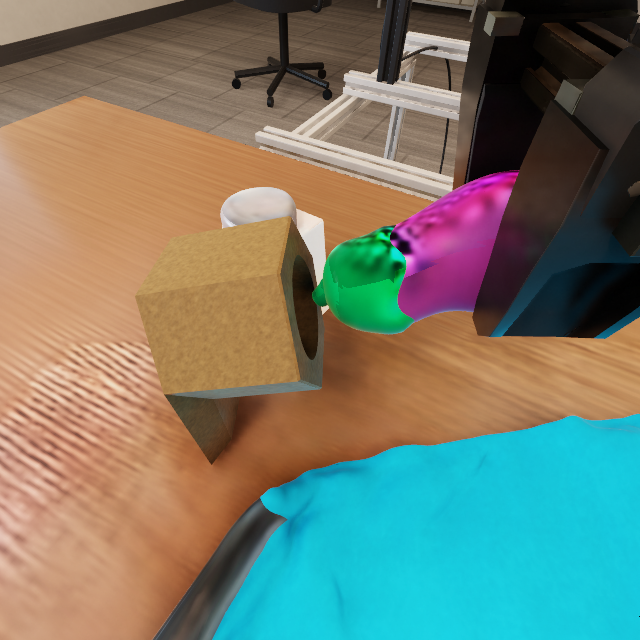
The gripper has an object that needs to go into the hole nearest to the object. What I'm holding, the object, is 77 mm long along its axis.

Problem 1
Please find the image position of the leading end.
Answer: [313, 298]
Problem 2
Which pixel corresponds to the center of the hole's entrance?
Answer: [307, 307]
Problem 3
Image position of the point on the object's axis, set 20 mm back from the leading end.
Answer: [386, 282]
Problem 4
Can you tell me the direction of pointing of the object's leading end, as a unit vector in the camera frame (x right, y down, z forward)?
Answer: [-0.96, 0.20, 0.19]
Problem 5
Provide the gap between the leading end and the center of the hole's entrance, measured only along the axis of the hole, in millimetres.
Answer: 1.9
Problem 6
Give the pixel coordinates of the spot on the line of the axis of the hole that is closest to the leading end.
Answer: [314, 306]
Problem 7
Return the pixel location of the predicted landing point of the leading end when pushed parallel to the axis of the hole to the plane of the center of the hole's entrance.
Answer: [306, 299]
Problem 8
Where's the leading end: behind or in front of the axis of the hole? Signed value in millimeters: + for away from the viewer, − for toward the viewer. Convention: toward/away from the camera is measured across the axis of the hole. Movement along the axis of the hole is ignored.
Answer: -0.3
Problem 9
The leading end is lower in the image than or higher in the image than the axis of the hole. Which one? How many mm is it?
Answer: 2.3 mm higher
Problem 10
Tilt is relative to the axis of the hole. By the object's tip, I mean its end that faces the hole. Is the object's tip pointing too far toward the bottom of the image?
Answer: Yes
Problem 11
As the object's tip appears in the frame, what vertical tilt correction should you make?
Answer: Tip tilted up
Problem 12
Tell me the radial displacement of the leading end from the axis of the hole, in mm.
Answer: 2.3
